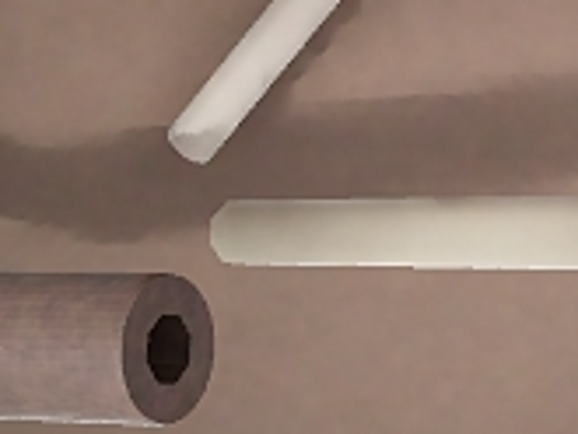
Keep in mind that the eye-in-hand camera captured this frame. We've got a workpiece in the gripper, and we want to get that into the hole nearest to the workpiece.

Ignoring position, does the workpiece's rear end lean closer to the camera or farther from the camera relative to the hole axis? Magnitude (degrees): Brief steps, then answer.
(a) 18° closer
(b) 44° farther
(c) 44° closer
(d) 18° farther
If it were straight, the workpiece would be seen about 53° from end-on
It's seen about 35° from end-on
Its rear end leans 53 - 35 = 18° closer to the camera, so its leading end points farther from the camera
Answer: a

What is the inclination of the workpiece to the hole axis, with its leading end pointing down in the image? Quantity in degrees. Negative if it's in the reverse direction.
-1

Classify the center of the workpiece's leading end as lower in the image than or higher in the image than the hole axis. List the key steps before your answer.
Leading end at (235, 232), hole at (169, 349)
Gap along the axis ≈ 10.0 mm
Pushed straight in, it lands at (123, 232)
Its miss has a component of 115.9 px up in the image
Scale that way ≈ 13.91 px/mm
Offset = 115.9 / 13.91 = 8.3 mm
Answer: higher

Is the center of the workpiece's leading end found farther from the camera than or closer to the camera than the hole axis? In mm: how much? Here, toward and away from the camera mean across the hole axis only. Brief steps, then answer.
Leading end at (235, 232), hole at (169, 349)
Gap along the axis ≈ 10.0 mm
Pushed straight in, it lands at (123, 232)
Its miss has a component of 49.9 px closer to the camera
Scale that way ≈ 8.81 px/mm
Offset = 49.9 / 8.81 = 5.7 mm
Answer: 5.7 mm closer

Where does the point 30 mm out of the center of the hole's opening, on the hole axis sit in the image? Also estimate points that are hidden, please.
(522, 358)

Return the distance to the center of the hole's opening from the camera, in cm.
19.1 cm

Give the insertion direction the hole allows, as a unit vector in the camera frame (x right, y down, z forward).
[-0.88, 0.05, 0.47]

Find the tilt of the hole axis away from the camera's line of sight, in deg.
52

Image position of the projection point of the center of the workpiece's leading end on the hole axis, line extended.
(280, 351)
